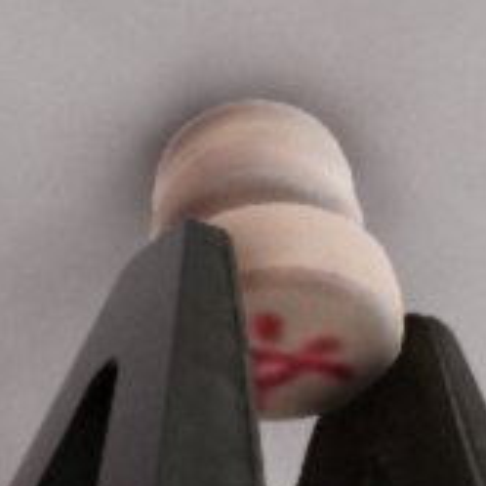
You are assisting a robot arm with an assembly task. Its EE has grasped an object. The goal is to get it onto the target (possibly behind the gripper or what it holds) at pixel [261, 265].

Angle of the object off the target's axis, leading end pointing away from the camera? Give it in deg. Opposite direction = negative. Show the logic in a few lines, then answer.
If it were straight, the object would be seen about 40° from end-on
It's seen about 47° from end-on
Its back end leans 47 - 40 = 7° away from the camera, so its leading end points towards the camera
So: -7
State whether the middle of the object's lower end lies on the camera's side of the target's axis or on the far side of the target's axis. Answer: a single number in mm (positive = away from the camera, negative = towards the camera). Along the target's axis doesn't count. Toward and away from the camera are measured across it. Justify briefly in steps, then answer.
Leading end at [272, 284], target at [261, 265]
Gap along the axis ≈ 11.0 mm
Pushed straight on, it lands at [263, 224]
Its miss has a component of 40.2 px towards the camera
Scale that way ≈ 6.55 px/mm
Offset = 40.2 / 6.55 = 6.1 mm
So: -6.1
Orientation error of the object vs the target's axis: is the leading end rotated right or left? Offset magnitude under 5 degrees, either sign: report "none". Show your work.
Leading end at [272, 284]
10 mm back along its center line: [278, 355]
If it were straight, that would be at [281, 347]
The difference has a component of 4.5 px left
At about 9.79 px/mm, that's 4.5 / 9.79 = 0.5 mm
Its back end leans asin(0.5 / 10) = 3° that way, so its leading end points right
So: none
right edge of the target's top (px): [365, 251]
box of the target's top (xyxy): [156, 178, 363, 341]
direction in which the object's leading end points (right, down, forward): [-0.06, -0.74, 0.67]
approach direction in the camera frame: [-0.10, -0.65, 0.76]
